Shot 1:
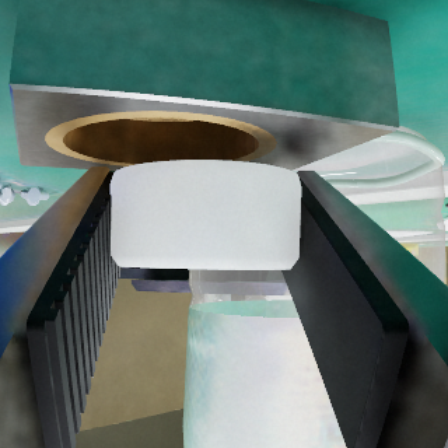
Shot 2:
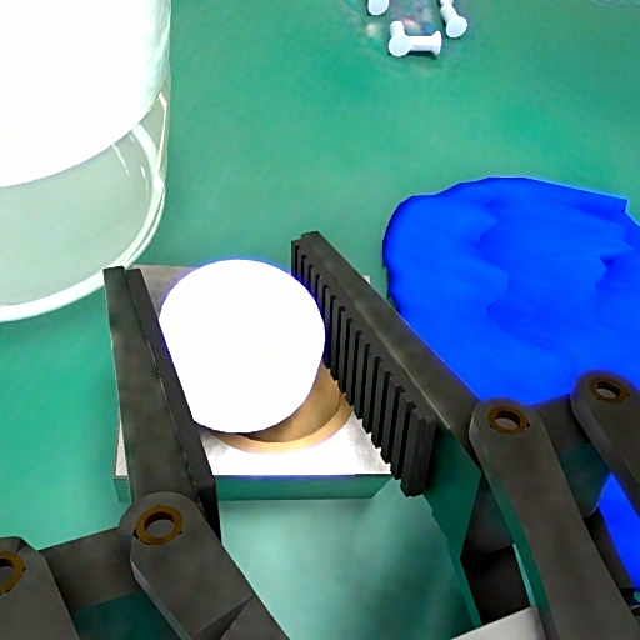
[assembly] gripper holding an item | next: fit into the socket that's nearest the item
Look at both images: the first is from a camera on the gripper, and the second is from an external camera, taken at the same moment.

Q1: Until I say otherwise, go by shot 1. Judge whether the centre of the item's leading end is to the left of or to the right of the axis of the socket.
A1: Right

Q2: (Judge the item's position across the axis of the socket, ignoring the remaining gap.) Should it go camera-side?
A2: Yes.

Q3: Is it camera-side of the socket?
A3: No.

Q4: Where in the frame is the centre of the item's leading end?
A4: (205, 178)

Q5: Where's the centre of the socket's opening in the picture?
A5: (160, 145)

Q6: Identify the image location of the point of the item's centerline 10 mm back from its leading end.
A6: (205, 230)

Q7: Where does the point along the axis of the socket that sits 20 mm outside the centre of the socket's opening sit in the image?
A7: (158, 252)

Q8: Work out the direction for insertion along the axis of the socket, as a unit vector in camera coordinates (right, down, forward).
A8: [0.02, -0.99, 0.12]

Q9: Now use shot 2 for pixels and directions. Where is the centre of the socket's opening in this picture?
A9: (272, 369)

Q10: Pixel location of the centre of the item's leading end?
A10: (237, 360)

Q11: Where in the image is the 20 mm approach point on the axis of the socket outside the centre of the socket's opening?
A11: (284, 330)

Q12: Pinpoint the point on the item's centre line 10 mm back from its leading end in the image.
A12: (241, 340)

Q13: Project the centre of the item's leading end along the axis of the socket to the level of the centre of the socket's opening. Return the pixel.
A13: (236, 370)

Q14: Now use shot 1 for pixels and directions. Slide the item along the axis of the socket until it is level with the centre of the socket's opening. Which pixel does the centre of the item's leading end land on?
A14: (206, 148)
